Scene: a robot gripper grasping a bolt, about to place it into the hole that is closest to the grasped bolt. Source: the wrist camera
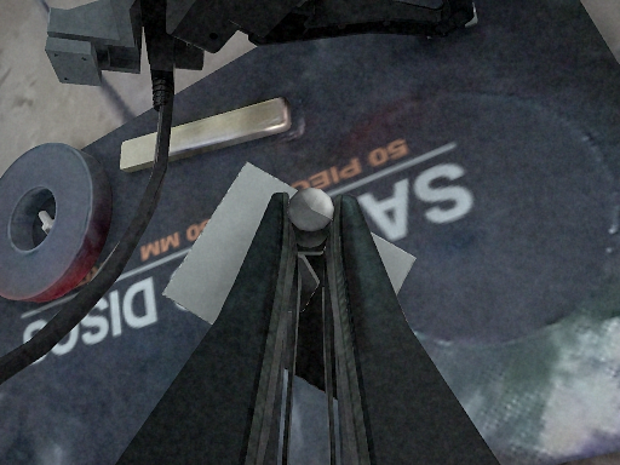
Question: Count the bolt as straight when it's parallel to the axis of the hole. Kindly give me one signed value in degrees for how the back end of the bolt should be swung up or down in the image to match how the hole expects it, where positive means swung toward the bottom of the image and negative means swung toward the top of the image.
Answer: +1.5°

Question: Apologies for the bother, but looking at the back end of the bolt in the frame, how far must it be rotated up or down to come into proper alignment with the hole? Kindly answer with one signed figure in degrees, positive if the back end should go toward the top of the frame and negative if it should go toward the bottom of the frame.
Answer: -1.5°

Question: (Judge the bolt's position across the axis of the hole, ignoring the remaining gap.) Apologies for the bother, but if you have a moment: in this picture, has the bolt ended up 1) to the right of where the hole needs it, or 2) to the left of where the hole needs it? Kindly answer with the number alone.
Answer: 1

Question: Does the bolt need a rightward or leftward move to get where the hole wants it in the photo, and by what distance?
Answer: Leftward, 6.1 mm

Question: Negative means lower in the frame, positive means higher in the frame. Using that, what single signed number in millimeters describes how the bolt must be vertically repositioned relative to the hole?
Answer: -11.1 mm
